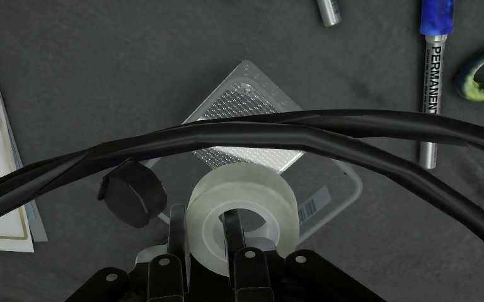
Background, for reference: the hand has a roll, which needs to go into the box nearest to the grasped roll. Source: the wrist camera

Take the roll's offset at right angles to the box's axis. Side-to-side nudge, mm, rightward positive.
1.0 mm
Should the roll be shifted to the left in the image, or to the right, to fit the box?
It should be shifted to the right.
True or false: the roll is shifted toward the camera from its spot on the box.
True
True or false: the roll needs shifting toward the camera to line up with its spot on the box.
False
